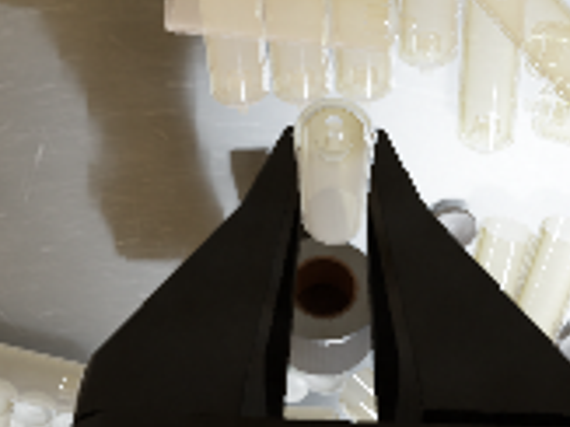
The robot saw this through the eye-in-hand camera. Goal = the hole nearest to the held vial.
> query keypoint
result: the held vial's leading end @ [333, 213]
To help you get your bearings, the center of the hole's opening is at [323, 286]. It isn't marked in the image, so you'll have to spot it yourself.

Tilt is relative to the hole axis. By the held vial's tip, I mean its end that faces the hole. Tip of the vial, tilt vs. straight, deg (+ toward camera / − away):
-16°
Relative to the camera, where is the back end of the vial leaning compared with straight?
Toward the camera
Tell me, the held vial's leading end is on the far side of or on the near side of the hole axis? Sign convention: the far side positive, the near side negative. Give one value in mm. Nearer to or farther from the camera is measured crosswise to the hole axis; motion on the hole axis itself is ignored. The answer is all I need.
7
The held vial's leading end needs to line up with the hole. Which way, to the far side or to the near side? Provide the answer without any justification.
near side
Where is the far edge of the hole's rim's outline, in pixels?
[324, 258]
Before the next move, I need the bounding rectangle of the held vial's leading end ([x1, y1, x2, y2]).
[301, 183, 365, 244]
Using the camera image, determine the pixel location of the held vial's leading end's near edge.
[332, 245]
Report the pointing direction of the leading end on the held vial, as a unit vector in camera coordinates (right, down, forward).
[0.04, 0.44, 0.90]
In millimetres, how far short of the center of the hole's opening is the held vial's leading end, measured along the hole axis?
22 mm
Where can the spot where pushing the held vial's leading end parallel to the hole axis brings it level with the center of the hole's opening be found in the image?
[331, 262]
